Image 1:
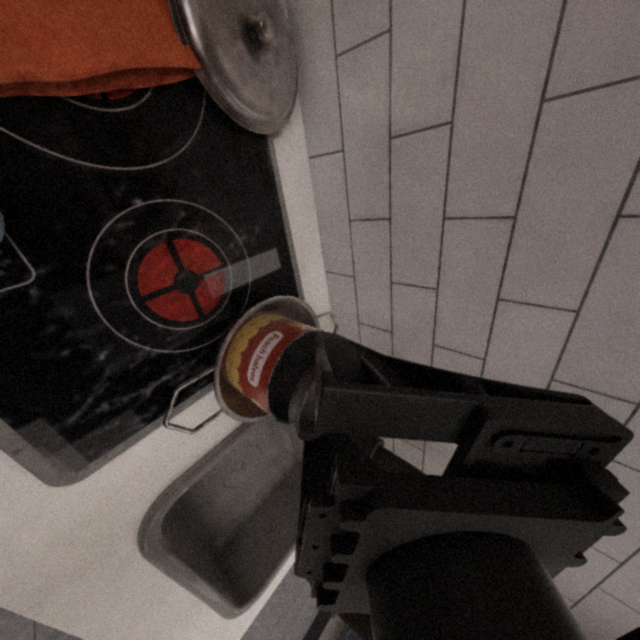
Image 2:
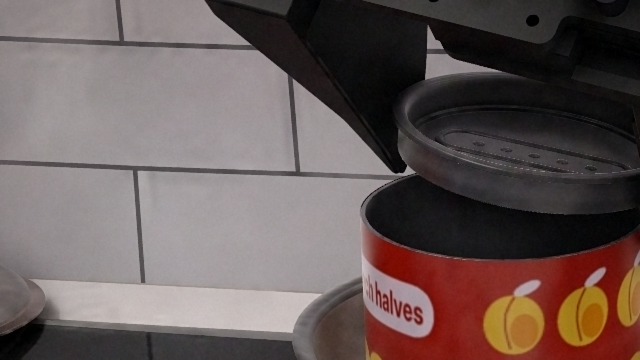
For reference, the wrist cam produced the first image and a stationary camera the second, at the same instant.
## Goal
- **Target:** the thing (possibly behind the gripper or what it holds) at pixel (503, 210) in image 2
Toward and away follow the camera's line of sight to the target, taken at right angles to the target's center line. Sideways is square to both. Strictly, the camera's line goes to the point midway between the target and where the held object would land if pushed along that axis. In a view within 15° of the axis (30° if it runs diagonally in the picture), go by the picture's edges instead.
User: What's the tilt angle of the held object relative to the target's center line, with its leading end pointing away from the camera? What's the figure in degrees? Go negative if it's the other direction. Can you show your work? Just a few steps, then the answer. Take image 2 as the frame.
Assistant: Leading end at [533, 162]
10 mm back along its center line: [539, 120]
If it were straight, that would be at [532, 119]
The difference has a component of 0.5 px nearer to the camera
At about 1.38 px/mm, that's 0.5 / 1.38 = 0.4 mm
Its back end leans asin(0.4 / 10) = 2° that way, so its leading end points further from the camera
Answer: 2
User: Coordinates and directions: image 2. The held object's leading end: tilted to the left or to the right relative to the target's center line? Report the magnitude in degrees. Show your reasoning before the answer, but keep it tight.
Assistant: Leading end at [533, 162]
10 mm back along its center line: [539, 120]
If it were straight, that would be at [532, 119]
The difference has a component of 6.6 px to the right
At about 4.54 px/mm, that's 6.6 / 4.54 = 1.5 mm
Its back end leans asin(1.5 / 10) = 9° that way, so its leading end points to the left
Answer: 9° left
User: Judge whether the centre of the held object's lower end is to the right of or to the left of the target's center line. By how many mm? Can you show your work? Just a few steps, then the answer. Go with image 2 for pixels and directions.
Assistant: Leading end at [533, 162], target at [503, 210]
Gap along the axis ≈ 10.5 mm
Pushed straight in, it lands at [534, 206]
Its miss has a component of 30.6 px to the right
Scale that way ≈ 4.47 px/mm
Offset = 30.6 / 4.47 = 6.8 mm
Answer: 6.8 mm right
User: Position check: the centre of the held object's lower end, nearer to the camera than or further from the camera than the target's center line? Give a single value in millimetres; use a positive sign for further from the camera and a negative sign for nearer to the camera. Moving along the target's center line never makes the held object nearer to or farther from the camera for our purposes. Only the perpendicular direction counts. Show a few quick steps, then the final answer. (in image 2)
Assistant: Image 2: leading end at [533, 162], target at [503, 210]
Image 1: leading end at [322, 386], target at [306, 376]
Let g be the gap along the axis, d the offset away from image 2's camera, and s the offset to the right in image 2
s ≈ 6.8 mm
In image 2 it looks 10.6 mm out along the axis: 0.94 g + 0.35 d = 10.6
In image 1 it looks 0.8 mm across the axis (down is positive): -0.91 d + 0.41 s = 0.8
Solving: g = 10.5 mm, d = 2.2 mm
Answer: 2.2
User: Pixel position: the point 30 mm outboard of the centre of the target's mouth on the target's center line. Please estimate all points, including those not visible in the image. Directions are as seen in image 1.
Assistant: [342, 395]
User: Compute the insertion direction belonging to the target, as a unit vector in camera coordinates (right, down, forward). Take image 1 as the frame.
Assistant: [-0.74, -0.24, 0.63]
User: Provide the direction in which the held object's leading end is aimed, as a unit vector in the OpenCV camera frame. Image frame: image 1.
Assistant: [-0.74, -0.37, 0.56]
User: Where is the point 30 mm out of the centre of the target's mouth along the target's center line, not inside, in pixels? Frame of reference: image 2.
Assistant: [500, 82]
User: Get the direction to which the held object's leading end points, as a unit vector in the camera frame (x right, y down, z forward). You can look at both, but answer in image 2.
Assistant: [-0.09, 0.92, 0.38]
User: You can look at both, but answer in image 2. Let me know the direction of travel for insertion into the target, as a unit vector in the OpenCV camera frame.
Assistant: [0.05, 0.94, 0.33]
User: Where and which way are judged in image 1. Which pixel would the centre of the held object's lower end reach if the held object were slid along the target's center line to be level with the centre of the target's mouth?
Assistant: [311, 380]
